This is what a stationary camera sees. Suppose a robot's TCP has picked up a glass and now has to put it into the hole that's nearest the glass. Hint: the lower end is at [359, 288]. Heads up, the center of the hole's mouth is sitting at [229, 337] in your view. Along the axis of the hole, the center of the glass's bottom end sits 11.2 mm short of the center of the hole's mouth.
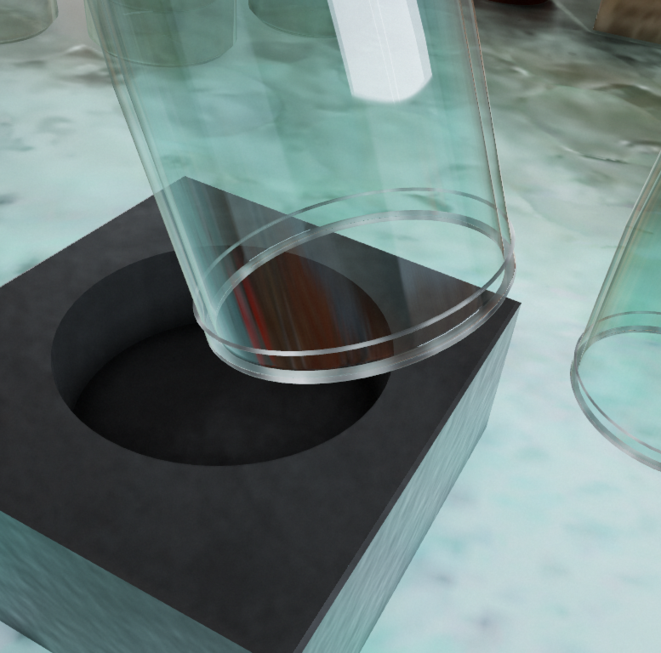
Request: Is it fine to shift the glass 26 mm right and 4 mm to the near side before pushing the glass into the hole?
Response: No. That move goes the wrong way. Swing the glass's upper end 18° right and 8° to the near side, pivoting on its lower end. Shift the glass 26 mm left and 4 mm to the near side. Then guide it straight in.
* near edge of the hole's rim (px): [211, 466]
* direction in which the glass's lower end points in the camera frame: [0.20, 0.83, 0.53]
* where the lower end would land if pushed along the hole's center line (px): [355, 329]
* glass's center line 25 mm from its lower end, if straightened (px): [372, 180]
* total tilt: 20°
